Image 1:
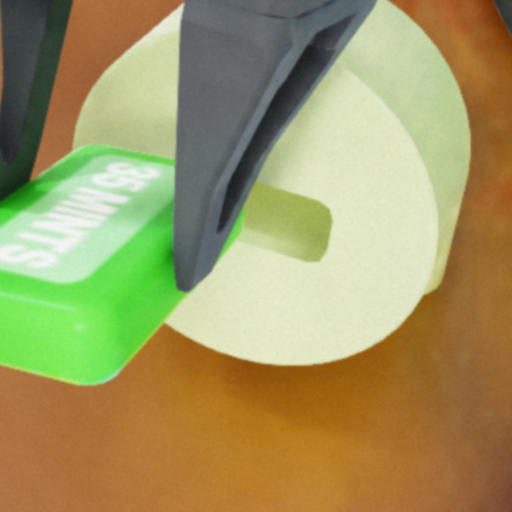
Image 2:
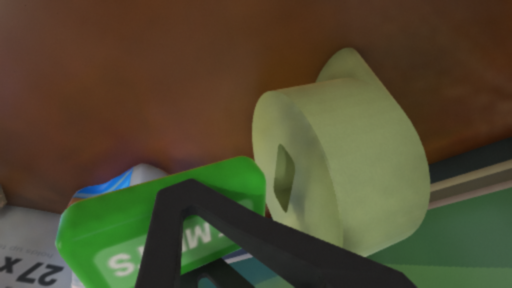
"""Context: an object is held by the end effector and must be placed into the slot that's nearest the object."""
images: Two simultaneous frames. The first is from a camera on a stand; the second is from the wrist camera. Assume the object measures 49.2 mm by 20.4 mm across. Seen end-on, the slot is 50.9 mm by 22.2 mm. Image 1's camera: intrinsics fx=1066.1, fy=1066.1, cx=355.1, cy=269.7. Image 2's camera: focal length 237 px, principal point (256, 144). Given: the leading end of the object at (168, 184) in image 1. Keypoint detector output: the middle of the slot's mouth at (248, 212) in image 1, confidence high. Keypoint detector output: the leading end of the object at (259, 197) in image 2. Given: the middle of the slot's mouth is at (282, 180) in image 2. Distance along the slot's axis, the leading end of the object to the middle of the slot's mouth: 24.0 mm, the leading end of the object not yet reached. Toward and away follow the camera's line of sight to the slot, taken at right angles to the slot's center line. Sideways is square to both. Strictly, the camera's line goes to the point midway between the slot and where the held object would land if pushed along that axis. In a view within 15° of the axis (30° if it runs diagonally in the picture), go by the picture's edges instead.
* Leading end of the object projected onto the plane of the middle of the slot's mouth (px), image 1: (201, 145)
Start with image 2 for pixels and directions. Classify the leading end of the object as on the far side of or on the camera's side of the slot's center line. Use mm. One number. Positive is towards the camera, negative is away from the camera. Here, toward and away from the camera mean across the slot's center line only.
24
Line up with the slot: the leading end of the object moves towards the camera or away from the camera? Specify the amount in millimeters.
24 mm away
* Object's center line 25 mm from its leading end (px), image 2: (213, 213)
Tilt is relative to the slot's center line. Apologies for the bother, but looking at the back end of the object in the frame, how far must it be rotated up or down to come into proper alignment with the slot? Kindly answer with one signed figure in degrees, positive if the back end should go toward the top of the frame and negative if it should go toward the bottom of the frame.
+2°
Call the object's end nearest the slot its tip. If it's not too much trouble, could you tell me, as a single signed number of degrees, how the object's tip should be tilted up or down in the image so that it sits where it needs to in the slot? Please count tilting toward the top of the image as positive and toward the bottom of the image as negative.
-2°
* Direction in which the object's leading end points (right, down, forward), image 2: [0.90, -0.24, 0.38]
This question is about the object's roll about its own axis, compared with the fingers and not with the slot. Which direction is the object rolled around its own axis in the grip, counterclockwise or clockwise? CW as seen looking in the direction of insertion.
Counterclockwise
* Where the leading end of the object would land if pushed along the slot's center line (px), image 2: (300, 184)
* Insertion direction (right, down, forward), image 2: [0.93, -0.23, 0.29]
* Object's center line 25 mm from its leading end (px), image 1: (123, 223)
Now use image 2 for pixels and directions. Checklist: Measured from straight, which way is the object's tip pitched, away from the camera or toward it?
The tip is pitched 5° away from the camera.
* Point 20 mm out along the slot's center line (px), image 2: (254, 188)
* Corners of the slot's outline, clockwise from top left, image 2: (278, 139), (296, 164), (286, 216), (272, 191)
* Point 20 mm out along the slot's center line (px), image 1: (223, 247)
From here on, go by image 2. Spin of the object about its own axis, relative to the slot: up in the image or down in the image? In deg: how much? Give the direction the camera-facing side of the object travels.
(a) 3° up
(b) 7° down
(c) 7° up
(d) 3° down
c
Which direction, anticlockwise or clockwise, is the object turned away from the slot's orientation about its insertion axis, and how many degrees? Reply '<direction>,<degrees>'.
anticlockwise,7
